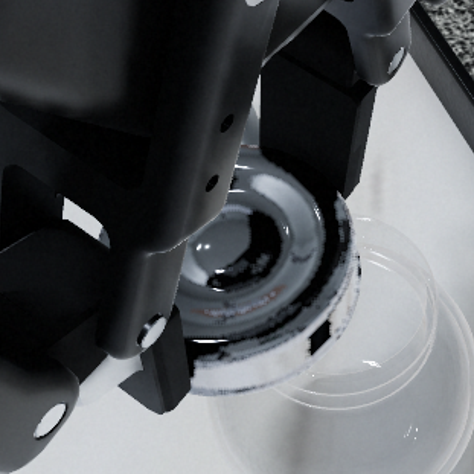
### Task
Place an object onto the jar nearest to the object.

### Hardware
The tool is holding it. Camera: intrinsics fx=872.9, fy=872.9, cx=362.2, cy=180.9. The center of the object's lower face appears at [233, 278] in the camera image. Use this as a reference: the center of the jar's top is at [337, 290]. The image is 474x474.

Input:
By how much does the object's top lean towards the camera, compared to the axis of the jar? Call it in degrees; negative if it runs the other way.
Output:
0.5
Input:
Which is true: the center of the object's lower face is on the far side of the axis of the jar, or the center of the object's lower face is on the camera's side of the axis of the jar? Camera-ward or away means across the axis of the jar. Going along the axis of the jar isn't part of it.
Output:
camera's side
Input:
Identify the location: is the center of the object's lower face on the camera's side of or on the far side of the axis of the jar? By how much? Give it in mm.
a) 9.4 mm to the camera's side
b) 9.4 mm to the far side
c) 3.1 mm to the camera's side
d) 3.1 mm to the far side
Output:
a
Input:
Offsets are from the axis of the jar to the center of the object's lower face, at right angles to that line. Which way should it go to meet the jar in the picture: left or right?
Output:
Right
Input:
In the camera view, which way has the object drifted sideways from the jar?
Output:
To the left
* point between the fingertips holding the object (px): [227, 273]
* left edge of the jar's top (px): [237, 305]
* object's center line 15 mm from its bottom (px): [223, 237]
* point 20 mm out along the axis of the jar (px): [334, 242]
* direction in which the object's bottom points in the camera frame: [0.02, 0.62, 0.79]
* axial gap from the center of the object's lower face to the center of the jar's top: 26.0 mm
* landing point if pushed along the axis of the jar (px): [247, 339]
